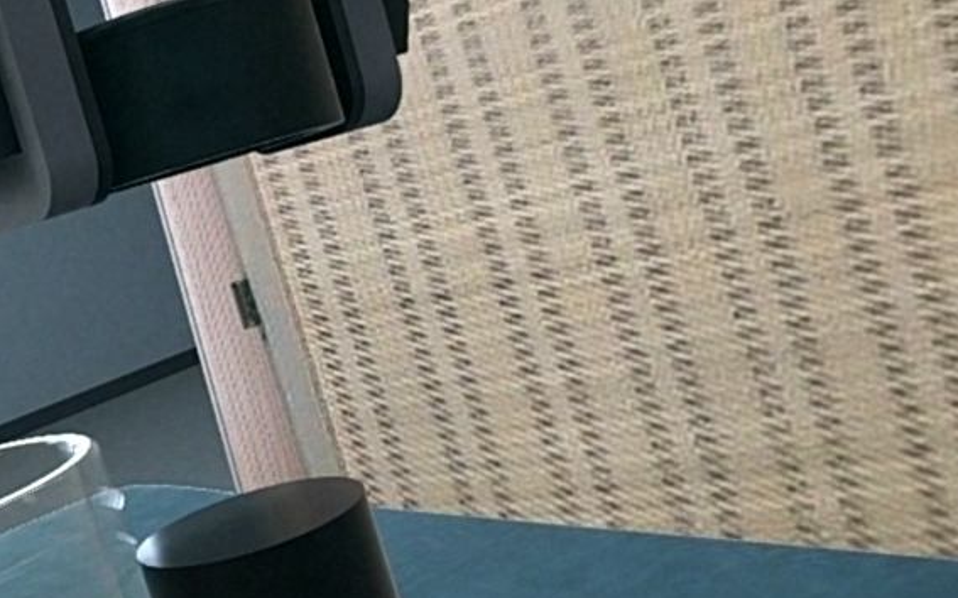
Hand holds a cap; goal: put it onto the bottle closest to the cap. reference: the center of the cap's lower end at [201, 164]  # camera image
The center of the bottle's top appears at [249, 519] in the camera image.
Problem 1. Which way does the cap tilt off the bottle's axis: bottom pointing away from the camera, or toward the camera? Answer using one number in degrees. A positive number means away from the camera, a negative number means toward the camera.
-2
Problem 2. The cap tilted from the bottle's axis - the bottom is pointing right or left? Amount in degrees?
Left, 1 degree
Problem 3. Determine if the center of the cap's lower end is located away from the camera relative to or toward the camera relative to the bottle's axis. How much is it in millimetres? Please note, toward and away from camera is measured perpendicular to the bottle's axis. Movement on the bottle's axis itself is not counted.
Away, 1.0 mm
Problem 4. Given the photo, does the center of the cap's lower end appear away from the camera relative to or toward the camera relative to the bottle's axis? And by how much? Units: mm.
Away, 1.0 mm
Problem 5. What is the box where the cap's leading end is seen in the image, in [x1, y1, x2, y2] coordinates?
[60, 121, 345, 207]
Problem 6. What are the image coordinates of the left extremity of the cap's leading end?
[60, 207]
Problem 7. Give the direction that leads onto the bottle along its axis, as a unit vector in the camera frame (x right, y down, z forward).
[0.31, 0.95, 0.05]
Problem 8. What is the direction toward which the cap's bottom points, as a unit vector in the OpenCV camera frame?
[0.29, 0.96, 0.01]
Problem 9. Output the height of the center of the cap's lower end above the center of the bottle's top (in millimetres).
35.6 mm
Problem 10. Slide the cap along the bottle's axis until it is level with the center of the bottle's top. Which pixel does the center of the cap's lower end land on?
[308, 499]
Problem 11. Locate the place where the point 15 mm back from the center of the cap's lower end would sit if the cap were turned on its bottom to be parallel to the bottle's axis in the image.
[156, 22]
